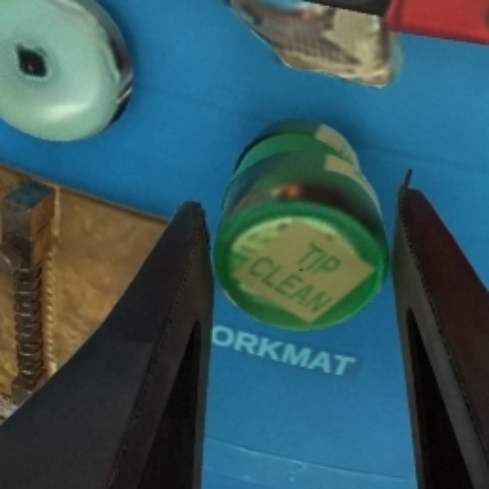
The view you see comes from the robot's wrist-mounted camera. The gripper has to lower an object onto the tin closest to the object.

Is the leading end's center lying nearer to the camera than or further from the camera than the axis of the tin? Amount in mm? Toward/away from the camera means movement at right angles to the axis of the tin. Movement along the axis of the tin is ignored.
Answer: 3.1 mm nearer
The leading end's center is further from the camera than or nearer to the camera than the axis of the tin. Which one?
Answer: Nearer
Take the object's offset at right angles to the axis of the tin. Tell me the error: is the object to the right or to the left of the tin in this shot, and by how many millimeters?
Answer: To the right, 3.1 millimeters
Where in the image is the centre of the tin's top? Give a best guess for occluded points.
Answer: (285, 218)
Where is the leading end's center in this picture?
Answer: (301, 221)
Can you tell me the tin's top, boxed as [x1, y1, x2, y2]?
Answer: [221, 158, 352, 272]
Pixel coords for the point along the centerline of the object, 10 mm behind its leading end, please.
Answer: (301, 248)
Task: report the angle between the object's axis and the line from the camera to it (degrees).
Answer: 29.1
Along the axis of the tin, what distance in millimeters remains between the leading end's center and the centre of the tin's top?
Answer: 4.9 mm
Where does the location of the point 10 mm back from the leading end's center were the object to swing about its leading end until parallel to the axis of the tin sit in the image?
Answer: (294, 247)
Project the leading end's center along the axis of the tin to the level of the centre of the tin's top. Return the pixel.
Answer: (304, 209)
